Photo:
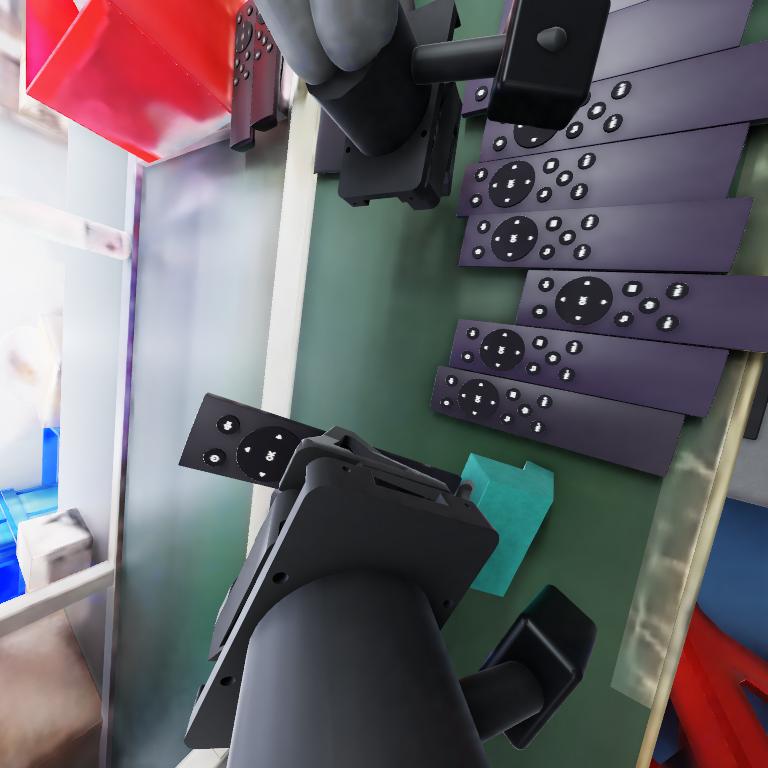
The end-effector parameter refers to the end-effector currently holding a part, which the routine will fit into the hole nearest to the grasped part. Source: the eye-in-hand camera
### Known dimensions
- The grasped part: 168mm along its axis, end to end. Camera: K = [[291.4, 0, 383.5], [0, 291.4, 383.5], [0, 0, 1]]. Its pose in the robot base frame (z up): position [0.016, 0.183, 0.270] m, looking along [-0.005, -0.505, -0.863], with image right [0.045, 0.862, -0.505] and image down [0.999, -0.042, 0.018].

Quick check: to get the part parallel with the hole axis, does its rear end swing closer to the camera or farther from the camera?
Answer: farther
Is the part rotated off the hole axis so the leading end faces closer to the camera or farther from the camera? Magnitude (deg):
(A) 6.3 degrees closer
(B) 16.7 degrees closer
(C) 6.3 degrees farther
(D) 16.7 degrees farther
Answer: D
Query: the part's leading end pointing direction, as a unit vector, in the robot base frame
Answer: [0.40, 0.55, -0.73]
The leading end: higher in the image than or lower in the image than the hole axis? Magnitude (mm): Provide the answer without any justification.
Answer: 5.7 mm higher
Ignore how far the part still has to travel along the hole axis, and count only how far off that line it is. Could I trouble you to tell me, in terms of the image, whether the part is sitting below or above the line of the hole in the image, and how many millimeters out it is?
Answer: Above, 5.7 mm
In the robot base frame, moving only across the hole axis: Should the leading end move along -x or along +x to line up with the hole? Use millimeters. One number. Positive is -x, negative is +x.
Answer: -4.0
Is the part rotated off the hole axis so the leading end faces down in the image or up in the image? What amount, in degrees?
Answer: 0.8 degrees up
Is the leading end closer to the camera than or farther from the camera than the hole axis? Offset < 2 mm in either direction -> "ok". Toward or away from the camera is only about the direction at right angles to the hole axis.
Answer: farther
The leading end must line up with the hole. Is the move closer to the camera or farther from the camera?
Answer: closer
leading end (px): [443, 497]
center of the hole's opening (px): [456, 509]
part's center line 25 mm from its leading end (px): [415, 489]
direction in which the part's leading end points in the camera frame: [0.86, 0.37, 0.35]
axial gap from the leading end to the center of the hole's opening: 9.3 mm
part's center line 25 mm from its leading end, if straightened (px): [411, 487]
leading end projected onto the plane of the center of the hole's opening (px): [455, 500]
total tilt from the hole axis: 16.7 degrees
